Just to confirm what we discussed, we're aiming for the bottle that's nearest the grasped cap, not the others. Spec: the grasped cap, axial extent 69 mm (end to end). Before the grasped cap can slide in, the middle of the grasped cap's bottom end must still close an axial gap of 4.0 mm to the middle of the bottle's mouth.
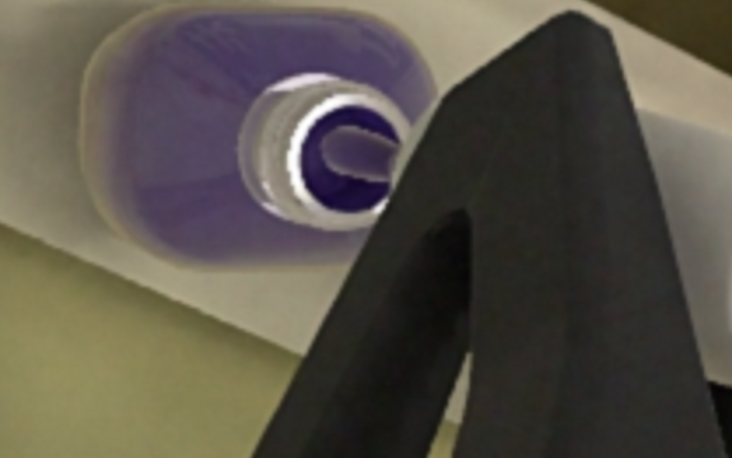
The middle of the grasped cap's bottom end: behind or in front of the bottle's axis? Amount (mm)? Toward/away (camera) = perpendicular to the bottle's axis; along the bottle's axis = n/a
3 mm in front

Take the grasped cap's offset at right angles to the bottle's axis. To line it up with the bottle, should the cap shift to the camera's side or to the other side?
the other side

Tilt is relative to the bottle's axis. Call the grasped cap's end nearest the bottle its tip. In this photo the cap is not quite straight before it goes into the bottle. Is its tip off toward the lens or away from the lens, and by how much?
Toward the lens, 9°

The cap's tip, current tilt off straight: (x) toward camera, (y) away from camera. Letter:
x

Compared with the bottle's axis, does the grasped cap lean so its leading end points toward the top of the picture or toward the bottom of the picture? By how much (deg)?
0°

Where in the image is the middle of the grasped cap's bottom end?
(337, 147)

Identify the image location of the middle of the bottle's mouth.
(351, 159)

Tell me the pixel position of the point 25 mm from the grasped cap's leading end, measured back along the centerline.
(478, 187)

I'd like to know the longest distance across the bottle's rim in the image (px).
106

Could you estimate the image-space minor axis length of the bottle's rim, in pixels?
101

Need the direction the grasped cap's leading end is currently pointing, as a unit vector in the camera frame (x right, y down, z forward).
[-0.50, -0.07, 0.87]

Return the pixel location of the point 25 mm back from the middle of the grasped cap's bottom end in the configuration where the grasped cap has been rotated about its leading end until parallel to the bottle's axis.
(432, 172)

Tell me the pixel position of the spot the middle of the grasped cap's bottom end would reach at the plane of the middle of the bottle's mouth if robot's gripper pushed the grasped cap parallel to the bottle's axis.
(323, 143)

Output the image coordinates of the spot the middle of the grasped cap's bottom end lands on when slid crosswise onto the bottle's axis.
(365, 163)
